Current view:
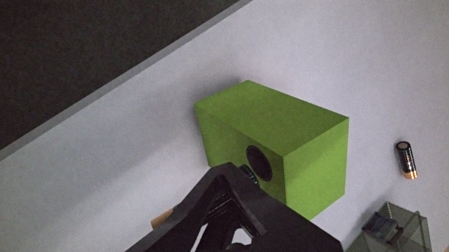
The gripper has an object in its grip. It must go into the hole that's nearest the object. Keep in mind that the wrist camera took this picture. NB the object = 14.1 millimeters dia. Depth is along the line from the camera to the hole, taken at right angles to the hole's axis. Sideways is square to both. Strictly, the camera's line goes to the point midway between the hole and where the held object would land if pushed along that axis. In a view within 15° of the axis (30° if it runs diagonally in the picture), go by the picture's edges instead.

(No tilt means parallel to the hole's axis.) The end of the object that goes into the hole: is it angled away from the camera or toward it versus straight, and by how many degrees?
Toward the camera, 11°
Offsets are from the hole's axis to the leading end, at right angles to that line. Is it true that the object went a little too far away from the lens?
Yes
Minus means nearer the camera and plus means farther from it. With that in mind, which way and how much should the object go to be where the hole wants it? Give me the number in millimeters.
-3 mm
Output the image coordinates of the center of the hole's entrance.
(258, 163)
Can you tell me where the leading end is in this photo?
(252, 176)
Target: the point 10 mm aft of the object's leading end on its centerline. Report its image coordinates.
(234, 187)
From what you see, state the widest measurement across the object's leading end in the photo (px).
31
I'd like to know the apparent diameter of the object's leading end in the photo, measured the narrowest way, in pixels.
7
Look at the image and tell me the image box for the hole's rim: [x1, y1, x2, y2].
[248, 148, 270, 178]
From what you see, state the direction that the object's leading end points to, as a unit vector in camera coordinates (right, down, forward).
[0.84, -0.48, 0.24]
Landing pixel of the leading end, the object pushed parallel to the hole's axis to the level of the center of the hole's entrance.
(259, 171)
